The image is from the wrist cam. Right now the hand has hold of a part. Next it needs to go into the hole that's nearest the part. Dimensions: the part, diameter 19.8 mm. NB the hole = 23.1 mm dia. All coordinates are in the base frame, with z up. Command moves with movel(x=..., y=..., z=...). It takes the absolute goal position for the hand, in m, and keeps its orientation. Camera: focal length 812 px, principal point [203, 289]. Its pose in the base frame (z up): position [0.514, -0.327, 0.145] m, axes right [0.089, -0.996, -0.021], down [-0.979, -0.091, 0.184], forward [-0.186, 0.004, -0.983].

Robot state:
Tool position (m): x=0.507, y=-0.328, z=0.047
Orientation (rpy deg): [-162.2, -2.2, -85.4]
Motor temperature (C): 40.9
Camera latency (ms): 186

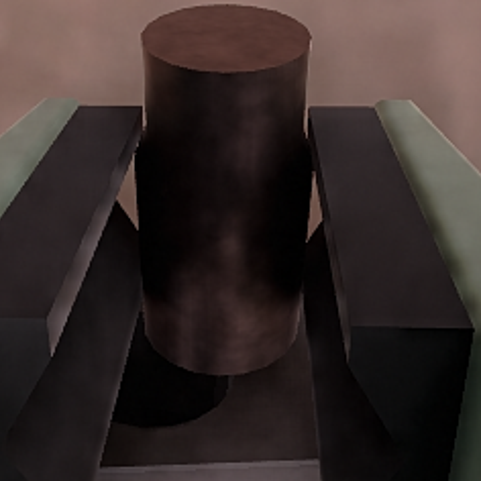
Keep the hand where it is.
movel(x=0.507, y=-0.328, z=0.047)

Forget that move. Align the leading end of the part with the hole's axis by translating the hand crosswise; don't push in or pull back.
movel(x=0.507, y=-0.319, z=0.047)
